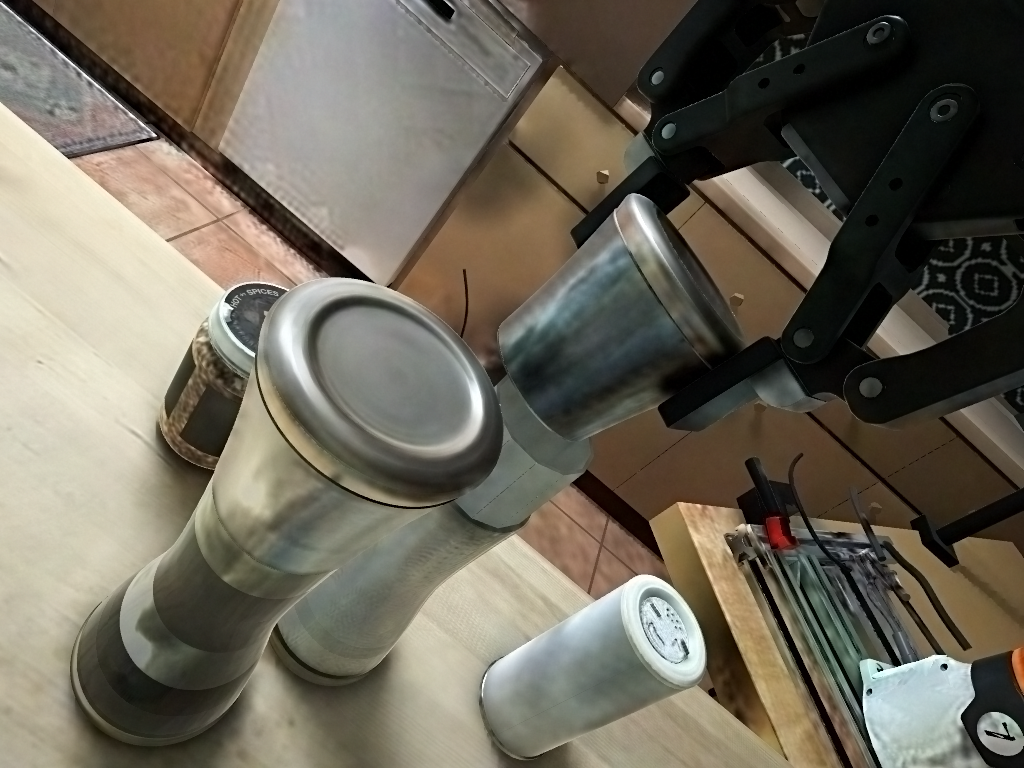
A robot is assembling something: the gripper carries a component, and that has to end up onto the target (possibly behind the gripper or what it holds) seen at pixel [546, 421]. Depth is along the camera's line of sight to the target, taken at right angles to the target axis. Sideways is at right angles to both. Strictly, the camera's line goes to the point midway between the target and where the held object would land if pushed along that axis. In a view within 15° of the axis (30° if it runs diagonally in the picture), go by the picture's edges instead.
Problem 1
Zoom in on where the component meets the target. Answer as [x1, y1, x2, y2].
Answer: [360, 110, 780, 530]
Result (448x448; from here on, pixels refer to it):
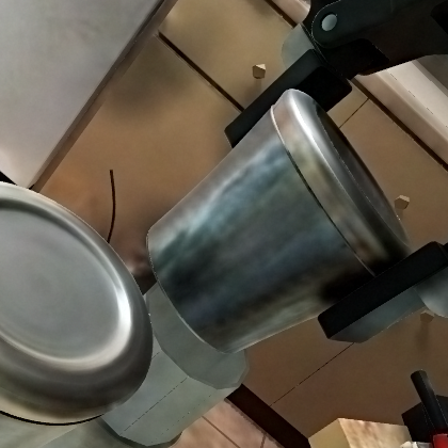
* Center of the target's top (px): [198, 331]
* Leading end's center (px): [195, 288]
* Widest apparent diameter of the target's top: 133 px
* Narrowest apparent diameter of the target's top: 73 px
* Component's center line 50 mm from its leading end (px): [329, 199]
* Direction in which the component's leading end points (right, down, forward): [-0.76, 0.51, 0.41]
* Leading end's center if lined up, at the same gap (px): [215, 317]
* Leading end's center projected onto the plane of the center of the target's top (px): [180, 302]
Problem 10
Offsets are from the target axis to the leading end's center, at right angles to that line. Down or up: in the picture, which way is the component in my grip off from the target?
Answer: up
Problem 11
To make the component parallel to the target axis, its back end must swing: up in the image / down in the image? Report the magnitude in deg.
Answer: Up, 9°
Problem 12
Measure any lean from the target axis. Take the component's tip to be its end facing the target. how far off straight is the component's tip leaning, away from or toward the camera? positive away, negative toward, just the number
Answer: -9°
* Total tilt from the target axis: 13°
